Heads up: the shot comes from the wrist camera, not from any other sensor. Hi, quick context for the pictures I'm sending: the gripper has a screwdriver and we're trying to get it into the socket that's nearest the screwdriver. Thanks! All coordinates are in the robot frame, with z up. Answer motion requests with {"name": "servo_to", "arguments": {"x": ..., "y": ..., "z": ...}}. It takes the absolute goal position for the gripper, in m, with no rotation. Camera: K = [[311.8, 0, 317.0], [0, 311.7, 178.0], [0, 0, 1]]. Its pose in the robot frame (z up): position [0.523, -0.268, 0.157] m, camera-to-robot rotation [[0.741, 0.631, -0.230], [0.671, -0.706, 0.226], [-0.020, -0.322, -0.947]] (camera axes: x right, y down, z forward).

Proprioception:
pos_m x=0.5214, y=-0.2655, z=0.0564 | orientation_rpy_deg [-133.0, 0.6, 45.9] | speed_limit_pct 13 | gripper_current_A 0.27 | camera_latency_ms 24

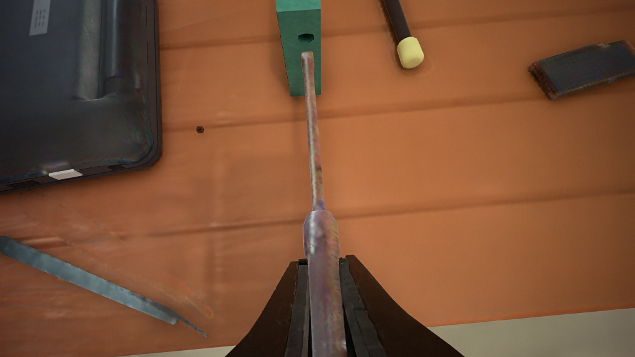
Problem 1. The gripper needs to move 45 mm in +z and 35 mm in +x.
{"name": "servo_to", "arguments": {"x": 0.5564, "y": -0.2655, "z": 0.1014}}
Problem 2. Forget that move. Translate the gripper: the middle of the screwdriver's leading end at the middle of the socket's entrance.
{"name": "servo_to", "arguments": {"x": 0.5145, "y": -0.2588, "z": 0.0546}}
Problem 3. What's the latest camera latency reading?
24 ms
